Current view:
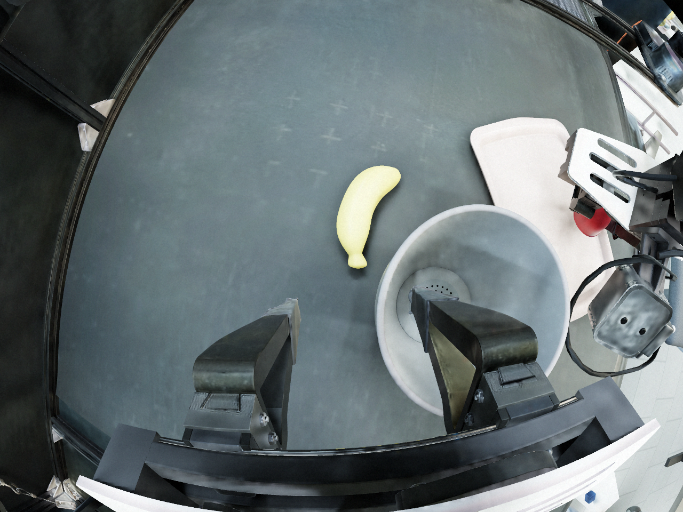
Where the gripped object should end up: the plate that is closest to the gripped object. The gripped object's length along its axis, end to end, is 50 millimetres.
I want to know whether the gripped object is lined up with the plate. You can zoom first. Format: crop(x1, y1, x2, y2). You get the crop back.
crop(293, 40, 683, 430)
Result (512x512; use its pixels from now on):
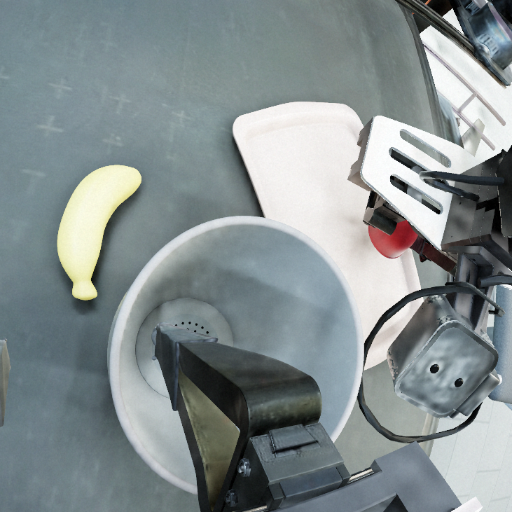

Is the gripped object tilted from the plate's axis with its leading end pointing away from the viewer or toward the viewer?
away

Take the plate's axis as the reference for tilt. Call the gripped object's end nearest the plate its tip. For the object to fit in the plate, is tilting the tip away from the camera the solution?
No

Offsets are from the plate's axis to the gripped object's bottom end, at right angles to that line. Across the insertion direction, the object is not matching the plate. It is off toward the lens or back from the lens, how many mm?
Back from the lens, 31 mm.

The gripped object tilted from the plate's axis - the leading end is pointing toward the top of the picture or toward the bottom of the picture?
down

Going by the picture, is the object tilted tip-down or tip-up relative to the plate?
tip-down

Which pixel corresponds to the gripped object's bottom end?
(386, 233)

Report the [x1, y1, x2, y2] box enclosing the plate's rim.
[235, 108, 426, 378]

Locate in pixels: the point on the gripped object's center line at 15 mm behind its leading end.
(395, 227)

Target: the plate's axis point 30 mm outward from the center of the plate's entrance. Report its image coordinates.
(371, 216)

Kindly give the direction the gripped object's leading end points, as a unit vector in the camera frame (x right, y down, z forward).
[0.25, 0.23, 0.94]

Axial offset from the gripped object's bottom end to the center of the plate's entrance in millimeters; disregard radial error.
12 mm

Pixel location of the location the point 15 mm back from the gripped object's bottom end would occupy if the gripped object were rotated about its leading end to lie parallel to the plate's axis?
(398, 229)

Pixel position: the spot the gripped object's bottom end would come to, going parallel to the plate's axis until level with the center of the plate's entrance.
(377, 236)
